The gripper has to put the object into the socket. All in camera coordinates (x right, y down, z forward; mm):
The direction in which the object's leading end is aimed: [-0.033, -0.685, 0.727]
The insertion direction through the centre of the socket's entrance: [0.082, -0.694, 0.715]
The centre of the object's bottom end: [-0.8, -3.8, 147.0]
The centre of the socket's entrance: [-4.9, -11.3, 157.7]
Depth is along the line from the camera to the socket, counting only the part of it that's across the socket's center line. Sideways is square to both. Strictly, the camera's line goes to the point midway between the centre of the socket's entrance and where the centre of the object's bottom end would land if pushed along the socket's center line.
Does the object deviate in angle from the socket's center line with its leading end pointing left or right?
Left

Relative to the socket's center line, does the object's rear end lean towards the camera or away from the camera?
Towards

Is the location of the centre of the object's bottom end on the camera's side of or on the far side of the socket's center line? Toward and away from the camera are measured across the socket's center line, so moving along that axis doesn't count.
Camera's side

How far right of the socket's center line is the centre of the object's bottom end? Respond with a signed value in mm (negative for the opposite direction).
4.9
